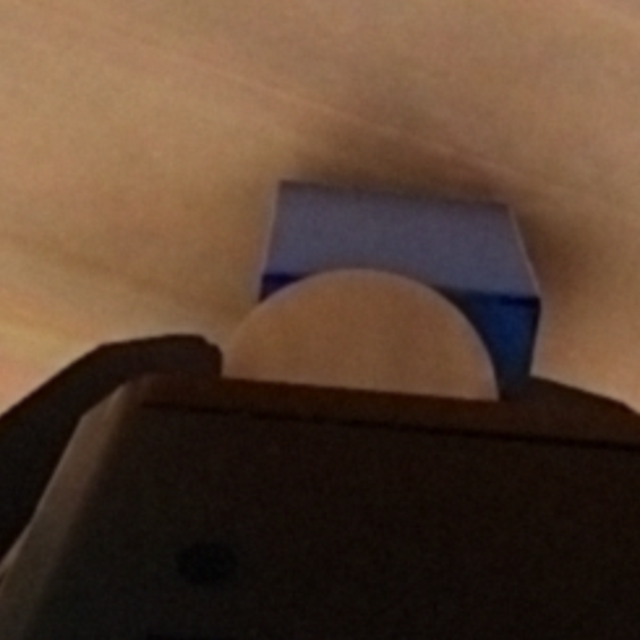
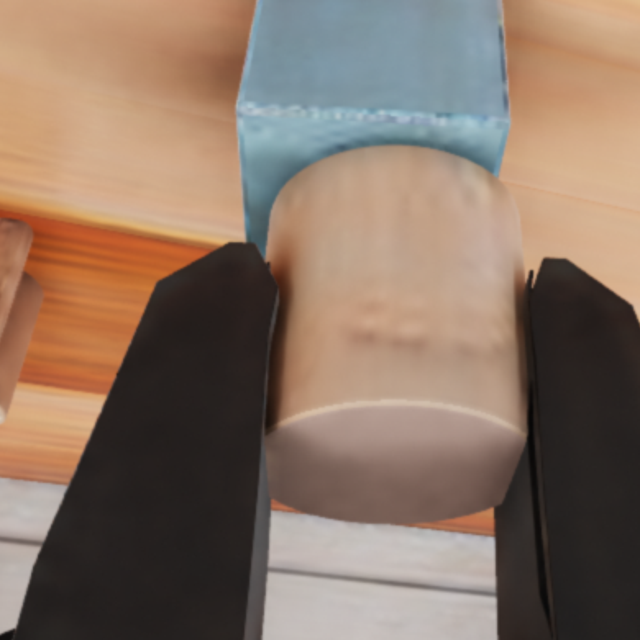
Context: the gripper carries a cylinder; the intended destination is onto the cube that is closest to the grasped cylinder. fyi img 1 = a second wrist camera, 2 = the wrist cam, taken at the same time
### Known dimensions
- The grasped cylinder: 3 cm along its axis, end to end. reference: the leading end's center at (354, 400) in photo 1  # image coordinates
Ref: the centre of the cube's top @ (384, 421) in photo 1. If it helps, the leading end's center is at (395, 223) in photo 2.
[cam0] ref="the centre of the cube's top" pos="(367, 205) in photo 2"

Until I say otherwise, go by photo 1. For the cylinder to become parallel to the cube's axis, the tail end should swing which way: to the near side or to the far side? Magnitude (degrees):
far side, 1°
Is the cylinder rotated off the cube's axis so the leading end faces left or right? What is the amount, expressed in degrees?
right, 1°
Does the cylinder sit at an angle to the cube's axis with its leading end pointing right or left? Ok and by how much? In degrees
right, 1°
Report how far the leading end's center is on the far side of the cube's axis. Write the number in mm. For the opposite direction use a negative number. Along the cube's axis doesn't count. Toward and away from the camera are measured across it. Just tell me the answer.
-2.8
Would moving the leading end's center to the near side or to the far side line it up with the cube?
far side
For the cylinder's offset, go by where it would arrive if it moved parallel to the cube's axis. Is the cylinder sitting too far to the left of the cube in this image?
Yes
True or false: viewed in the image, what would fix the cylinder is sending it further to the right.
True
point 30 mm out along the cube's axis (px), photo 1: (390, 615)
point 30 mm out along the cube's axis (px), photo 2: (355, 449)
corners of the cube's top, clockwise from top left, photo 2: (231, 105), (513, 123), (476, 286), (245, 274)
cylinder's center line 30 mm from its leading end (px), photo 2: (392, 468)
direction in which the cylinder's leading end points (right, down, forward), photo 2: [-0.02, -0.76, 0.65]
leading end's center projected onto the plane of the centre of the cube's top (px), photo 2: (395, 219)
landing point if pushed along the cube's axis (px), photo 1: (354, 398)
